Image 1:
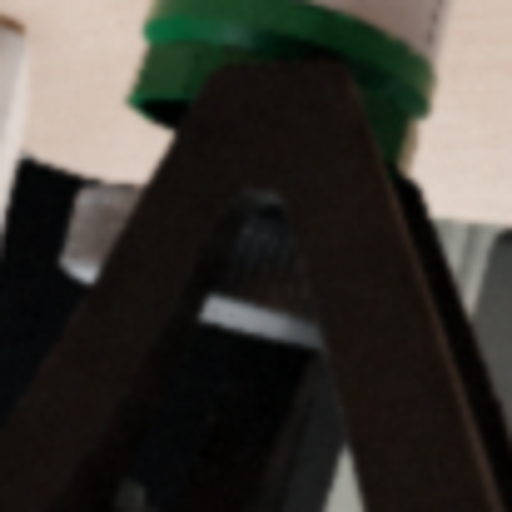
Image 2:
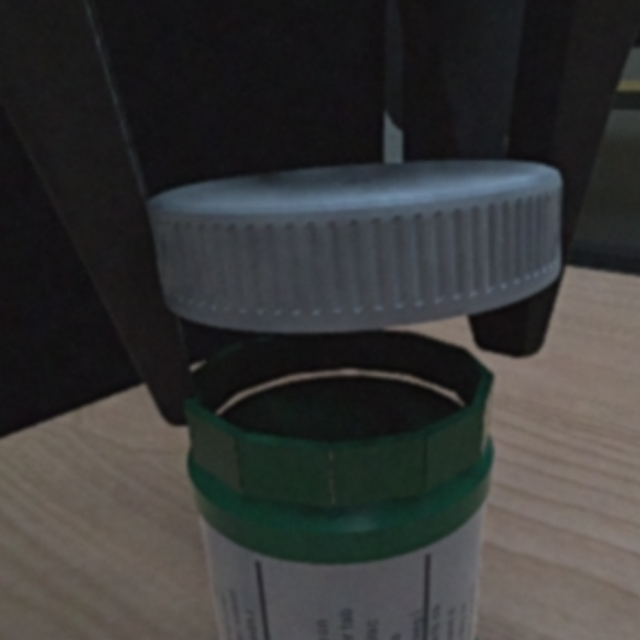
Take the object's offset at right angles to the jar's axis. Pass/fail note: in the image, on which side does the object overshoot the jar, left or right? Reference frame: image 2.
Right

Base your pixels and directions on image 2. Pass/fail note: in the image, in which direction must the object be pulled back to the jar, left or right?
Left

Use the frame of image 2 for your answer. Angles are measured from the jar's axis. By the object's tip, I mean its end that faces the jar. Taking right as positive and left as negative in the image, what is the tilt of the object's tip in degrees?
4°

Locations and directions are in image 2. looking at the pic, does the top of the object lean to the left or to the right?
left
